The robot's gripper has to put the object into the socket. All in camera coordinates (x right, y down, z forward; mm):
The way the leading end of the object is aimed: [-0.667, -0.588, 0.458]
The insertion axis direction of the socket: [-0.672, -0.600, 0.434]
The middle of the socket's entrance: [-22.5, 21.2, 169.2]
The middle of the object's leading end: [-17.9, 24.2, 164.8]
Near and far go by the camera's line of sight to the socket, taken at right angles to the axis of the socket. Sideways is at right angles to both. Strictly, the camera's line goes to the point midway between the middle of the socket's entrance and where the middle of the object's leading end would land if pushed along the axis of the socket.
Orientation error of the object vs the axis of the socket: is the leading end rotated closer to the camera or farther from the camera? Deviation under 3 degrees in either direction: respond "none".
none

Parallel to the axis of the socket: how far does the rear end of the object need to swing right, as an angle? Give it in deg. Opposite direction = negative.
0.0

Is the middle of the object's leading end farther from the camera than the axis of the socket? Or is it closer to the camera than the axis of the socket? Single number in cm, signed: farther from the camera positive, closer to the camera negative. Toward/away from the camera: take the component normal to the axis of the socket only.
-0.17
